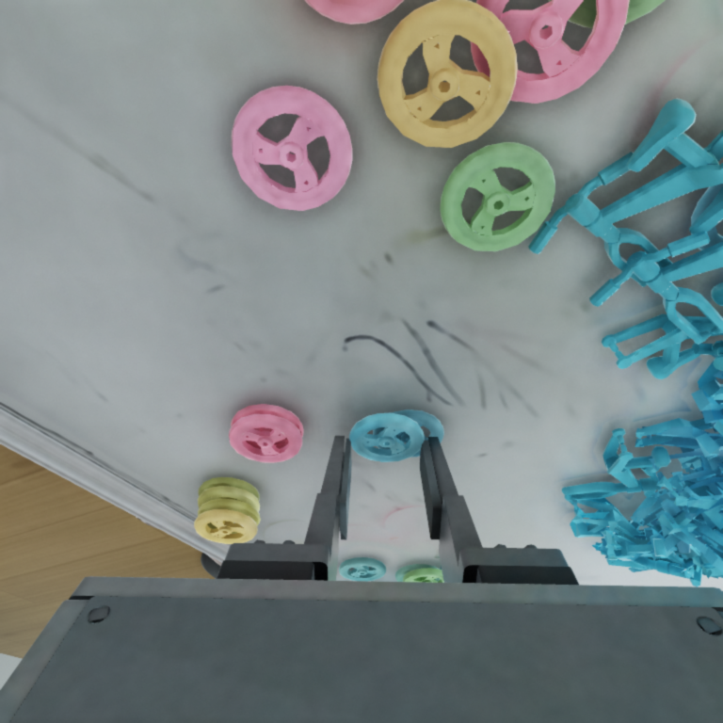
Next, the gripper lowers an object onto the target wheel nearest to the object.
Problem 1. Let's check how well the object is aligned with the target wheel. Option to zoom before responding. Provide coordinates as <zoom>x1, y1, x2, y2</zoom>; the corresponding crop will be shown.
<zoom>270, 280, 500, 510</zoom>
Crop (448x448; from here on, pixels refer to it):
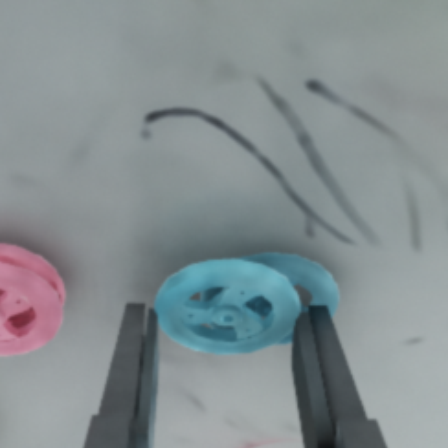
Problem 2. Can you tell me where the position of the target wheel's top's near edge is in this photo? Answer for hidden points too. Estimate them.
x=268, y=267
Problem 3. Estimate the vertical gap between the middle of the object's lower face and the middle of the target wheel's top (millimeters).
2 mm
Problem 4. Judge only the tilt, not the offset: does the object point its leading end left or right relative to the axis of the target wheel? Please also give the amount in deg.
Right, 1 deg
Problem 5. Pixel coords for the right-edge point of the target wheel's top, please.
x=338, y=307
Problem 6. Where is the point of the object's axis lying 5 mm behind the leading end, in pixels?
x=227, y=319
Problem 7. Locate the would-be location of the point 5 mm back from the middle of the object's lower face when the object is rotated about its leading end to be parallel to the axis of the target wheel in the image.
x=227, y=318
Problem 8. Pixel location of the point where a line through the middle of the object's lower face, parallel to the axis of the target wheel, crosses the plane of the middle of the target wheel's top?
x=226, y=291
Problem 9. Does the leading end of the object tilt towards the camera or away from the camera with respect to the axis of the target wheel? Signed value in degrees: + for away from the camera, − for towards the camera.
-1
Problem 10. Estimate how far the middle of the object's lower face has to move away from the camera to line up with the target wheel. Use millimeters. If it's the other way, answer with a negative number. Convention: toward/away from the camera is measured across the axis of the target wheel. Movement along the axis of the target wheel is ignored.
8
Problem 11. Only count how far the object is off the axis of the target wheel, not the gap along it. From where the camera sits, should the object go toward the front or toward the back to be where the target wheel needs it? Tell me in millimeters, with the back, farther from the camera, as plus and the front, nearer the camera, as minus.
+8 mm
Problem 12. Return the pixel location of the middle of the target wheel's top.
x=269, y=310
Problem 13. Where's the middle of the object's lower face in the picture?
x=227, y=299
